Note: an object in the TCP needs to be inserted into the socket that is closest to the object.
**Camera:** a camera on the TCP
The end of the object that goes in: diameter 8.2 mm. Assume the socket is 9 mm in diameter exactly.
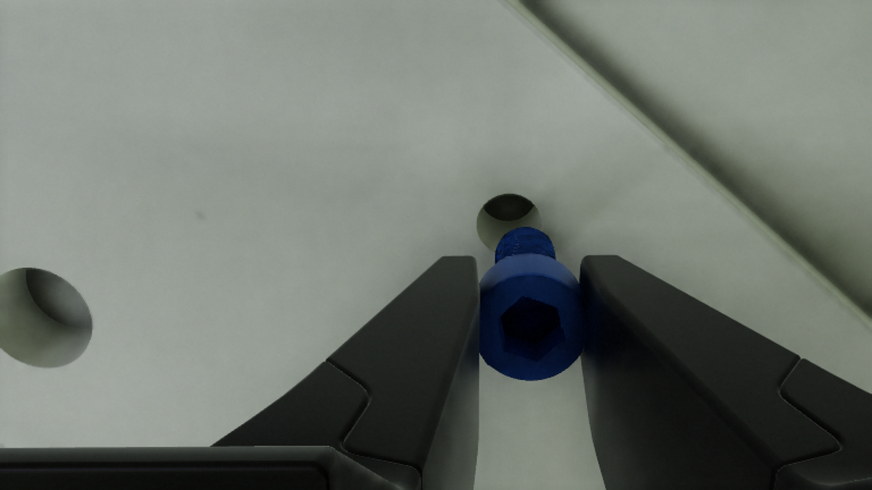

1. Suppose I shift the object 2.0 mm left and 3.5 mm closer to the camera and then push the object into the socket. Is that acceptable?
Not yet. Tilt the object's back end 5° farther from the camera, pivoting on its leading end. Then make that move, and push it straight in.
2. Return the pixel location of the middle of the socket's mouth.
(509, 224)
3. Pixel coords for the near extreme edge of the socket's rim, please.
(507, 194)
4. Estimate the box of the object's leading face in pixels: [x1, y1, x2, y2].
[495, 225, 554, 281]
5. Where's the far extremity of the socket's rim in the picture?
(510, 254)
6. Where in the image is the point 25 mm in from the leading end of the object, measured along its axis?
(529, 318)
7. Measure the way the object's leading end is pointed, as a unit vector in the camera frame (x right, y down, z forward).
[0.07, -0.29, 0.96]
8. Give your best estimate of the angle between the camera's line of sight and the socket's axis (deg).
20°
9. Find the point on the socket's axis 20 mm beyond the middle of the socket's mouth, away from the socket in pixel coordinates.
(511, 280)
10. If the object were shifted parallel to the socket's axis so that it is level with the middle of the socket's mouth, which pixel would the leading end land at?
(524, 246)
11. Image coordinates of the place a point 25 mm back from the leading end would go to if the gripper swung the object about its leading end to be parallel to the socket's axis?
(531, 334)
